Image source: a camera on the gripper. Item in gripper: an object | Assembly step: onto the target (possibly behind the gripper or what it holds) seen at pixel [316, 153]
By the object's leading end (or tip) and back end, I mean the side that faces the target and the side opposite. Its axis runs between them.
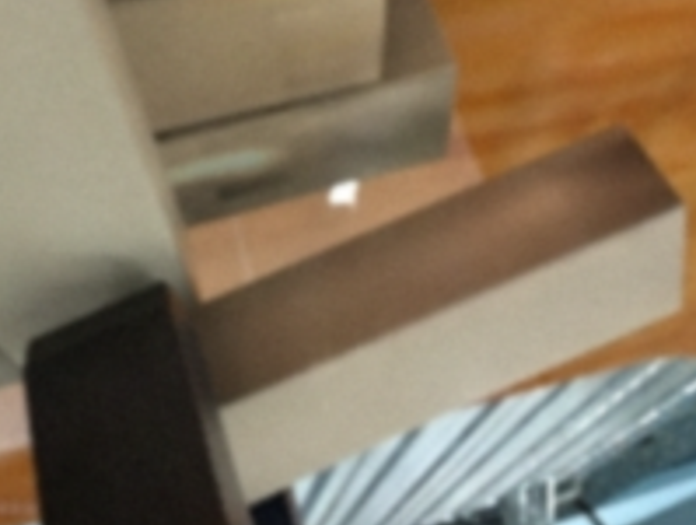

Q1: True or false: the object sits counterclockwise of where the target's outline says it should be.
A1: True.
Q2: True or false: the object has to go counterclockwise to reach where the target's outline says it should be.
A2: False.
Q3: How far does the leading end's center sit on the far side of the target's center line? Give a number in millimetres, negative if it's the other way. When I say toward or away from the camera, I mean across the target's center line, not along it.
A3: 4
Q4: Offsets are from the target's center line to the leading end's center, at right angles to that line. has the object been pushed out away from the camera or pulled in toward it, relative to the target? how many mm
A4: pushed out away from the camera, 4 mm
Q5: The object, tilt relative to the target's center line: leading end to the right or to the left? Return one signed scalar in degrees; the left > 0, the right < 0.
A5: 4
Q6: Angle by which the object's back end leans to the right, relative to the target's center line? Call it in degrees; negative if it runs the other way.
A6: 4
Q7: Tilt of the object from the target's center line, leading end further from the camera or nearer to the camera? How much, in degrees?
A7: 14° further
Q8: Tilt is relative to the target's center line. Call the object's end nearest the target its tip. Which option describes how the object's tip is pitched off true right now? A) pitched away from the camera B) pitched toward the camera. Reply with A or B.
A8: A
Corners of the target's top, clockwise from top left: (149, 145), (462, 65), (450, 159), (188, 231)
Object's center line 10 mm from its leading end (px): (389, 355)
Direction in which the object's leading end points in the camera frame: [-0.34, -0.67, 0.66]
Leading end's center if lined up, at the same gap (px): (356, 282)
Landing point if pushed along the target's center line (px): (324, 165)
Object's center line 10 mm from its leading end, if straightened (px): (387, 364)
